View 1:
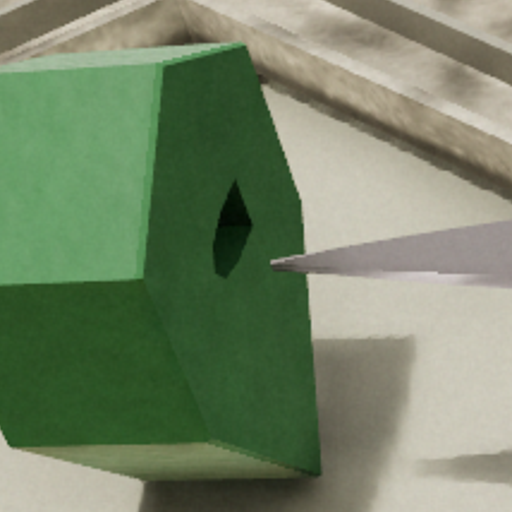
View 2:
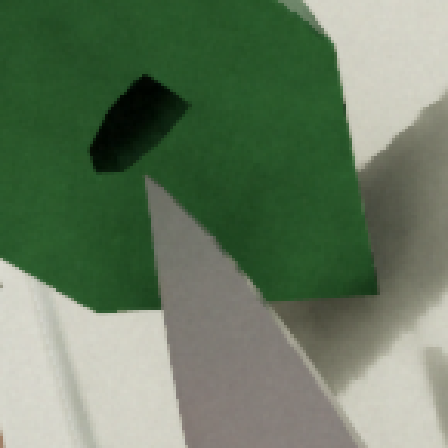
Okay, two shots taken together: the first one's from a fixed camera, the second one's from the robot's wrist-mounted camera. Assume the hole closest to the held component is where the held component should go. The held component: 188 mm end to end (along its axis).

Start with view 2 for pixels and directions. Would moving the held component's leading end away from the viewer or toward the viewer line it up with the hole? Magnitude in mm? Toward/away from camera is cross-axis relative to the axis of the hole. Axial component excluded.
3.1 mm toward

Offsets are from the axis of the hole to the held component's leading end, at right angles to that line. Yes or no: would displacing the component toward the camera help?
Yes

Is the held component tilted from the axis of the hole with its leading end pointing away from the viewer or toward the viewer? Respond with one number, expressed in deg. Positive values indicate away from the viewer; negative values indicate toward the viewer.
0
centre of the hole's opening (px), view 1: (229, 236)
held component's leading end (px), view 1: (272, 266)
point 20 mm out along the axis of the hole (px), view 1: (426, 227)
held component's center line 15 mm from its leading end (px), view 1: (419, 260)
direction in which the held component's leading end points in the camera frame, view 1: [-0.97, 0.02, 0.23]
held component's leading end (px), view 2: (149, 177)
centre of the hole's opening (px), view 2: (130, 130)
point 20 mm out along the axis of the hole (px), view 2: (172, 239)
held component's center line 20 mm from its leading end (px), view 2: (194, 294)
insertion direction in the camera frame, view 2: [-0.35, -0.59, 0.73]
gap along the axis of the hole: 4.0 mm
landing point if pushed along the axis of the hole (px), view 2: (141, 157)
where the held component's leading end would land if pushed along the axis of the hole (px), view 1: (233, 268)

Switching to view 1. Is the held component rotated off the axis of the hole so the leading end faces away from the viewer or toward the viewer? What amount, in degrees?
0°

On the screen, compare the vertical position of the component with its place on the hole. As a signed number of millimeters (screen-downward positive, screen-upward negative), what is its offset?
+3.0 mm

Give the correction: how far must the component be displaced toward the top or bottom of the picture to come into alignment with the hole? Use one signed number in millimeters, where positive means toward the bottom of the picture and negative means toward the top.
-3.0 mm
